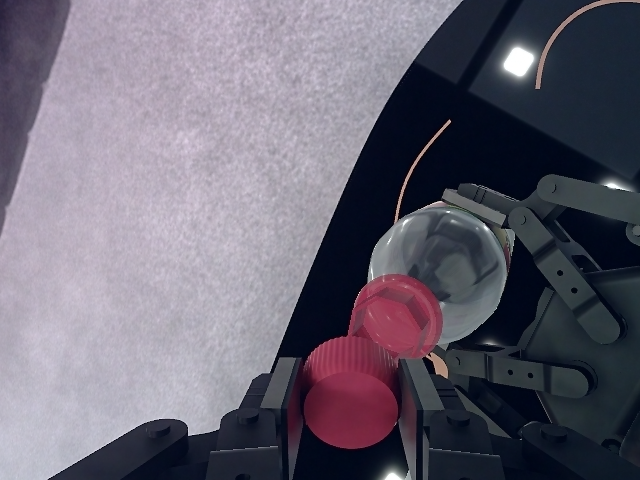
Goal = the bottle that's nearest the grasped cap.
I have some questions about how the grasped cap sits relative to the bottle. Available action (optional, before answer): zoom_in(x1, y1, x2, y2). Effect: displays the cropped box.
zoom_in(240, 210, 510, 480)
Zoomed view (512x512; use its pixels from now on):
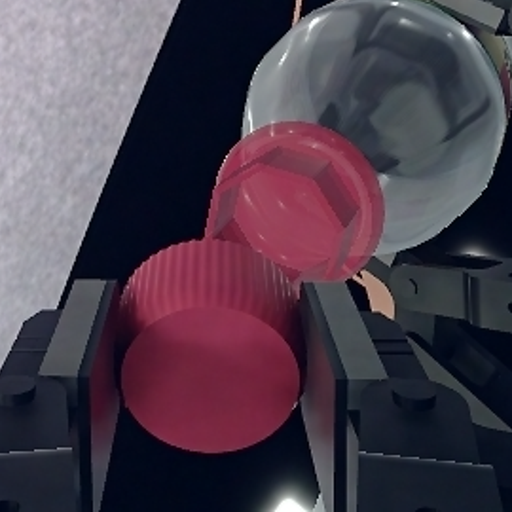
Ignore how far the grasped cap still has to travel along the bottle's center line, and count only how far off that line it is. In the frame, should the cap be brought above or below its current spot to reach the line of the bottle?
Above
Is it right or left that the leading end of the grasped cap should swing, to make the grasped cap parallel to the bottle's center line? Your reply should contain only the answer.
right
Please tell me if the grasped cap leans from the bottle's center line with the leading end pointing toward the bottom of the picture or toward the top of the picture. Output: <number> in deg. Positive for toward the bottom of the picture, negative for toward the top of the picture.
-11.3
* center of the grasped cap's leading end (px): [209, 317]
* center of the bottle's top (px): [272, 234]
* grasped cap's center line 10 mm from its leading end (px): [209, 356]
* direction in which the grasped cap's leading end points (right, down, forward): [0.05, -0.35, 0.94]
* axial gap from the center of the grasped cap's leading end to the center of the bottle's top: 0.9 cm
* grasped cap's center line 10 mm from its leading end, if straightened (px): [188, 343]
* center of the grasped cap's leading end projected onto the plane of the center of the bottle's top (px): [225, 298]
